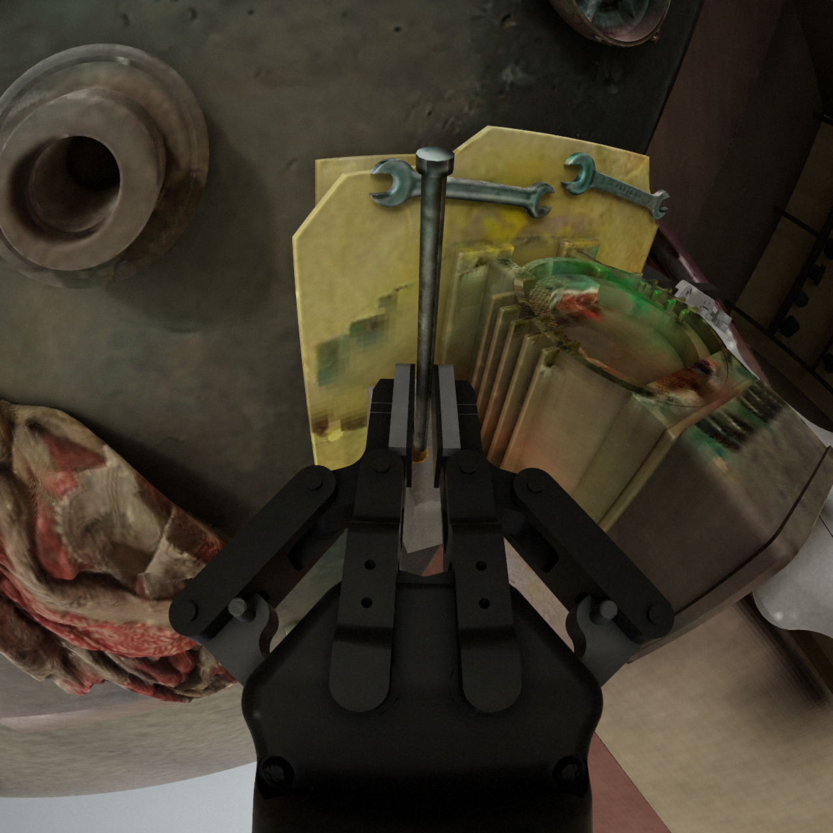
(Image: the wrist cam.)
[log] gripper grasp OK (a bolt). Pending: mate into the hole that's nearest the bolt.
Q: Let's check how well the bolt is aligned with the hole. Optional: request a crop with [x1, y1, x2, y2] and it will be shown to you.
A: [360, 390, 460, 490]
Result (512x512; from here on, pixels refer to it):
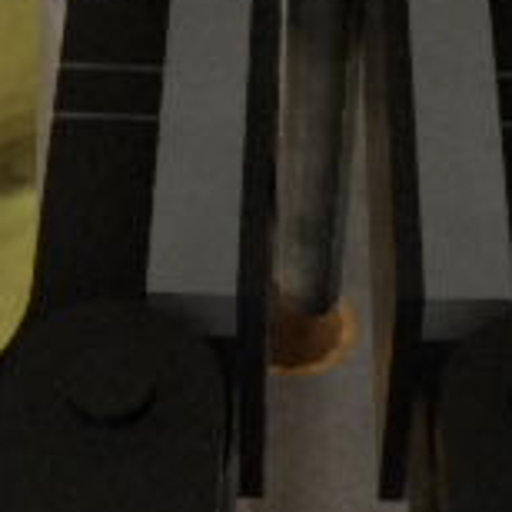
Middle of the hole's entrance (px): (285, 323)
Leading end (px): (310, 288)
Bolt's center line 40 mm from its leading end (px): (323, 44)
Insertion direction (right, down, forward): [-0.09, 0.70, 0.71]
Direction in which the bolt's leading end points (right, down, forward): [-0.02, 0.51, 0.86]
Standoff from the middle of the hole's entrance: 3.0 mm

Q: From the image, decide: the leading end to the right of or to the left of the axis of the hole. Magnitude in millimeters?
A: Right, 1.8 mm

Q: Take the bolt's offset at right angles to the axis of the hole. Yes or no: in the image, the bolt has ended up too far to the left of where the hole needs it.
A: No

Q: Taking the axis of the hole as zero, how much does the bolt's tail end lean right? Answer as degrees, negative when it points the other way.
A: -2

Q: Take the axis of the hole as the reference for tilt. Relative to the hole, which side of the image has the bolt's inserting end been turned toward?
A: Right

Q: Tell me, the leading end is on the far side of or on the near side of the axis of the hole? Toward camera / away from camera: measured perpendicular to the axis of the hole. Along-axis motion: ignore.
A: Far side

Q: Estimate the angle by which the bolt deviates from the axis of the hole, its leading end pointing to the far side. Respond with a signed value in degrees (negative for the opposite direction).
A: +14

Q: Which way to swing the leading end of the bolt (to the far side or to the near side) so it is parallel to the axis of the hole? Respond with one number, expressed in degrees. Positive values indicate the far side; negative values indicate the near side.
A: -14
